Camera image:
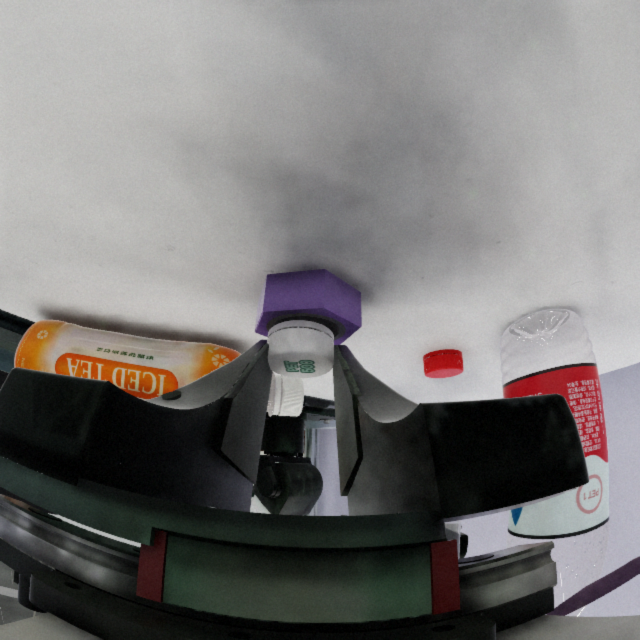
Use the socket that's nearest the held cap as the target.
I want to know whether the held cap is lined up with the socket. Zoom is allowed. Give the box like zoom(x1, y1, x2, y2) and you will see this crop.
zoom(240, 240, 400, 400)
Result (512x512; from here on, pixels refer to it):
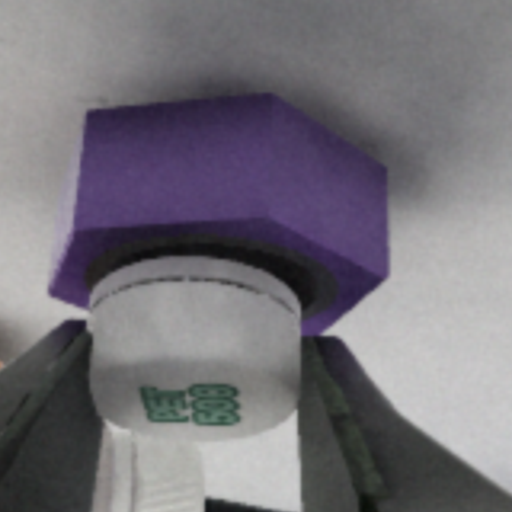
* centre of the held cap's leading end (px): (195, 311)
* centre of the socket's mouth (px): (211, 288)
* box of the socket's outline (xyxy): [103, 244, 318, 325]
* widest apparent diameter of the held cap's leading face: 211 px
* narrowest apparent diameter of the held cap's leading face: 101 px
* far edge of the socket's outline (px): (208, 325)
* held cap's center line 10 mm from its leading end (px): (191, 374)
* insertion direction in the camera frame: [0.03, -0.91, 0.41]
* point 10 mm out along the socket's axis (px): (207, 354)
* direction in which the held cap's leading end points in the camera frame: [0.01, -0.85, 0.52]
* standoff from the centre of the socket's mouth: 3.7 mm
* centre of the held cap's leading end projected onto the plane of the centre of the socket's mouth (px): (196, 287)
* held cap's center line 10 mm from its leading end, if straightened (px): (191, 378)

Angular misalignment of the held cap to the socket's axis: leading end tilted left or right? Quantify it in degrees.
0°

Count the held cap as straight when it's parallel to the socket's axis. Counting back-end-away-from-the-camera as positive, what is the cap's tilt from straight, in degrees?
-8 degrees

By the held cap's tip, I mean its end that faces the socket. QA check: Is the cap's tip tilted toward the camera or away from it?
The tip is tilted 8° away from the camera.

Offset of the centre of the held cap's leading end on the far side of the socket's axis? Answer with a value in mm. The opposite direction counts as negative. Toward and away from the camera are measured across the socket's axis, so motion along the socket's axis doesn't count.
-0.3

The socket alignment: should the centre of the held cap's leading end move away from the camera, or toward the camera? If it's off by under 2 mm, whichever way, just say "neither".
neither

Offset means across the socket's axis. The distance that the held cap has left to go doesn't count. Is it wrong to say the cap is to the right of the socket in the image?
Yes

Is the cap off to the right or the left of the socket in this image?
The left
